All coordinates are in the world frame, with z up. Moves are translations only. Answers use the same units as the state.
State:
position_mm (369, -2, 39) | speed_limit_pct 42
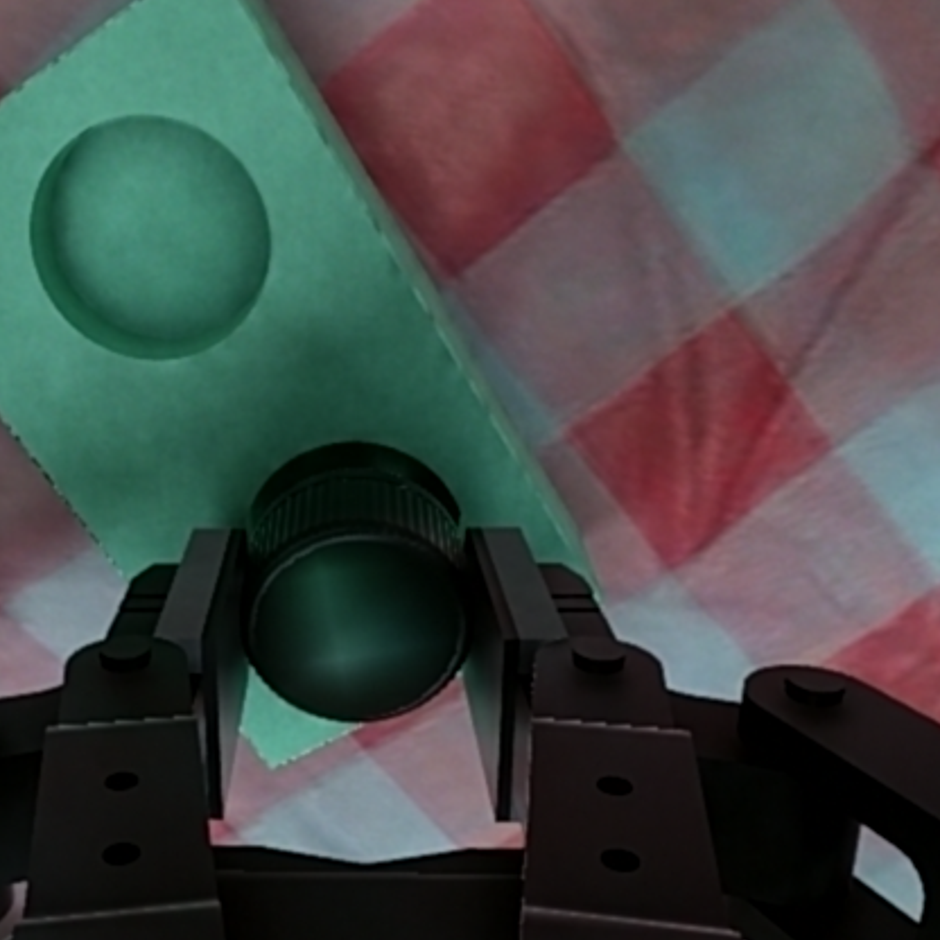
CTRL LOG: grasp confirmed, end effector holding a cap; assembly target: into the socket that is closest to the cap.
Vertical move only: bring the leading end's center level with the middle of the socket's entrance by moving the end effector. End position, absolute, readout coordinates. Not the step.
(369, -2, 35)
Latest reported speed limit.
42%
